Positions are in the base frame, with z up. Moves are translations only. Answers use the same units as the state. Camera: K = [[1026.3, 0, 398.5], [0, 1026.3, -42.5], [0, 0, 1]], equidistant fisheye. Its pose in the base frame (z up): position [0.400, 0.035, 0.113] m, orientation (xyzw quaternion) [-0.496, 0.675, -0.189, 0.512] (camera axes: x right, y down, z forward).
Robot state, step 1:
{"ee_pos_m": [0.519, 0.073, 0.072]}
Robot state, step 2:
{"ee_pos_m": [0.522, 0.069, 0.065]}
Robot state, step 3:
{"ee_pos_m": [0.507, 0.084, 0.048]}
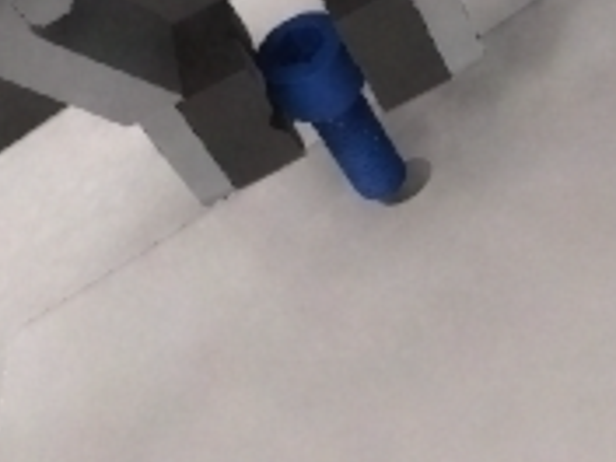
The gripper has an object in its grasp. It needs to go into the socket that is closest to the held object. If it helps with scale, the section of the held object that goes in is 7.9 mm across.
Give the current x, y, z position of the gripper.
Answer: [0.507, 0.084, 0.048]

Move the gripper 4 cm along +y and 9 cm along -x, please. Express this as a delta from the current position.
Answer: [-0.090, 0.040, 0.000]

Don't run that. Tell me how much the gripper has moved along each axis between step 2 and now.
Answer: [-0.015, 0.015, -0.017]

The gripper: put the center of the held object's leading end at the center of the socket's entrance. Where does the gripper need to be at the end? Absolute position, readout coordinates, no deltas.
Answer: [0.506, 0.081, 0.047]
